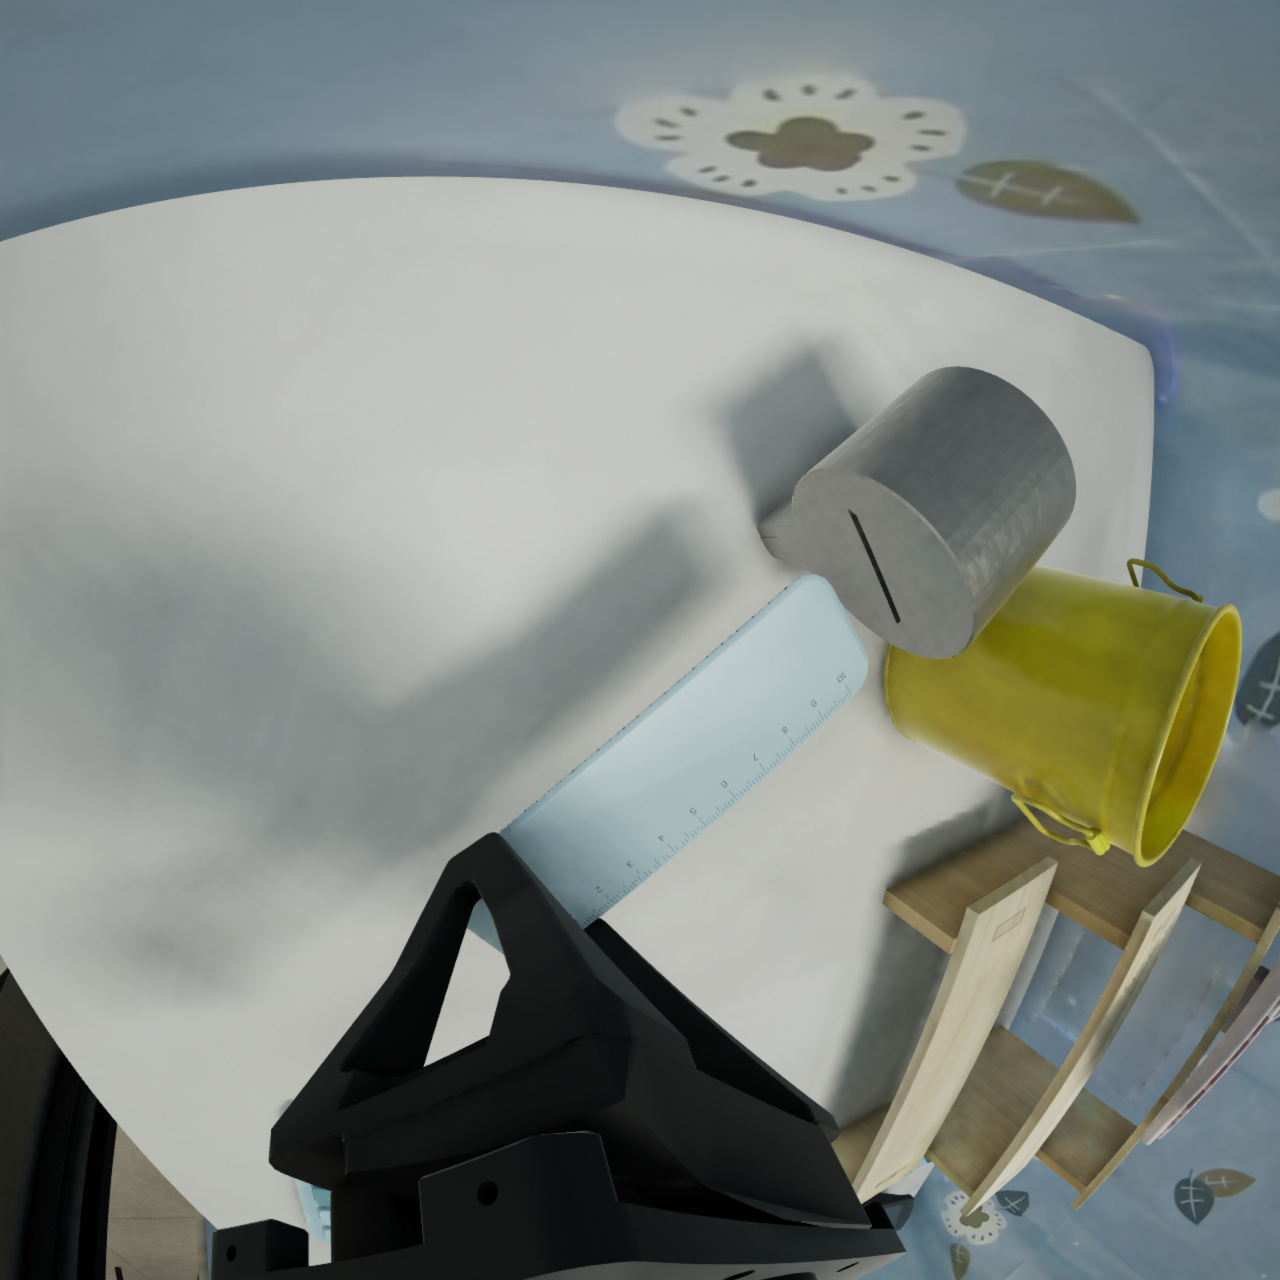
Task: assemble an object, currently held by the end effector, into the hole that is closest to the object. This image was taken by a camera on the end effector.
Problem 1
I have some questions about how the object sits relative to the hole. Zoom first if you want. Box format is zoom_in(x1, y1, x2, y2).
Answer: zoom_in(490, 440, 1060, 1010)
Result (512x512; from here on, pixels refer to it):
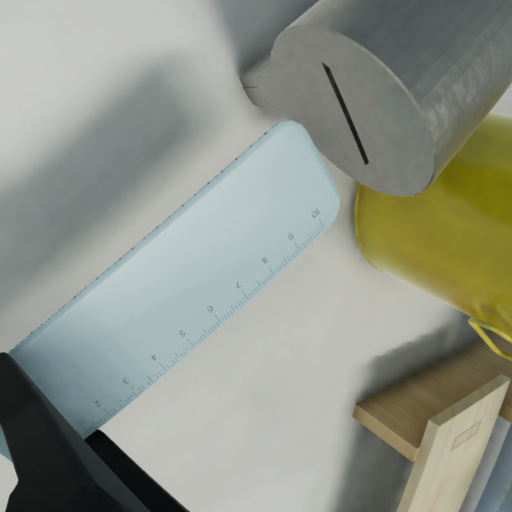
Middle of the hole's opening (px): (347, 116)
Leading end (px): (323, 161)
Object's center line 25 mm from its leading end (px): (259, 221)
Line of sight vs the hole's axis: 60 degrees
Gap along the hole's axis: 17.9 mm
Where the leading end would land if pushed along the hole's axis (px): (362, 122)
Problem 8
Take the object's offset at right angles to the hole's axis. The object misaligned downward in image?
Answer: Yes
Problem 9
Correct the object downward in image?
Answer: No
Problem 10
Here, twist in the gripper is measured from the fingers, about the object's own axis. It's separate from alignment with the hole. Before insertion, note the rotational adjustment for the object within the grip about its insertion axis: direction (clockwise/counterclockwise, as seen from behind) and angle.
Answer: Clockwise, 2°
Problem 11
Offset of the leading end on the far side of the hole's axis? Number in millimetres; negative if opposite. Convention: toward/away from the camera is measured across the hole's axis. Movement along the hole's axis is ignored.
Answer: -4.0
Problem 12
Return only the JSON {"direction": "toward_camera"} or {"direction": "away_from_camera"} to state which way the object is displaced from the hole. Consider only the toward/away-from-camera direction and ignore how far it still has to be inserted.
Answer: {"direction": "toward_camera"}
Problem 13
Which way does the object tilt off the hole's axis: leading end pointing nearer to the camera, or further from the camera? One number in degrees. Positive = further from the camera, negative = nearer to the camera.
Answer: -4
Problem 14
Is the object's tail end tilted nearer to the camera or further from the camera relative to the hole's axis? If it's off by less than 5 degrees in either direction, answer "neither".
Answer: neither
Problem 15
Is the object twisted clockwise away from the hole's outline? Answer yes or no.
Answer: No
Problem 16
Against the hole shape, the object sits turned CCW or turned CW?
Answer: CCW
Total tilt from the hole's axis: 4 degrees
